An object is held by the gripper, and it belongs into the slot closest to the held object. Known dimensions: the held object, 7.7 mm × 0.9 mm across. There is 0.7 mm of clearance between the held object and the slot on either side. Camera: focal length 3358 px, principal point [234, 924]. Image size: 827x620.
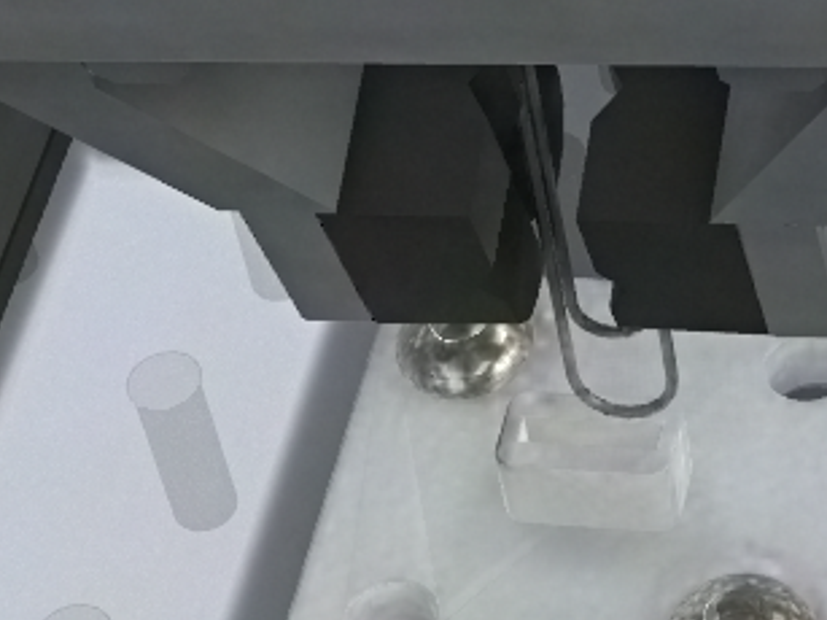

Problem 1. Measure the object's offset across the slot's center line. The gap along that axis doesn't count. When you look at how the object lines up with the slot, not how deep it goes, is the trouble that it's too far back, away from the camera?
No
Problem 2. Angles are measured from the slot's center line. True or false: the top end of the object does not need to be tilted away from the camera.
True
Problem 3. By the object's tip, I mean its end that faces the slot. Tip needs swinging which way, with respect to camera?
Away from the camera.
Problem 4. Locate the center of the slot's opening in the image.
[588, 431]
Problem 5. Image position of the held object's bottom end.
[629, 417]
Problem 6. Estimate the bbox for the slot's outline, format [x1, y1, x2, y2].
[516, 414, 661, 448]
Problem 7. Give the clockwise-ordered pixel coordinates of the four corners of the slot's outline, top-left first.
[523, 414], [661, 422], [654, 448], [516, 439]
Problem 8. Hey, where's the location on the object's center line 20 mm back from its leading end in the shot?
[590, 198]
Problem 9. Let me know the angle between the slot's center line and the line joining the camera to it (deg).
42
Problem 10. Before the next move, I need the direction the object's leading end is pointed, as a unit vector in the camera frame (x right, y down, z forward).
[0.22, 0.57, 0.79]
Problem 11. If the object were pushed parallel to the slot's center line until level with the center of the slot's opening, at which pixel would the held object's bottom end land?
[633, 441]
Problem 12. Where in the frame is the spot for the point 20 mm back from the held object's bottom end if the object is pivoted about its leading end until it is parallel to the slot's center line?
[593, 204]
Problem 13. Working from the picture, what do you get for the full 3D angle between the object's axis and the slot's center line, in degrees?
2
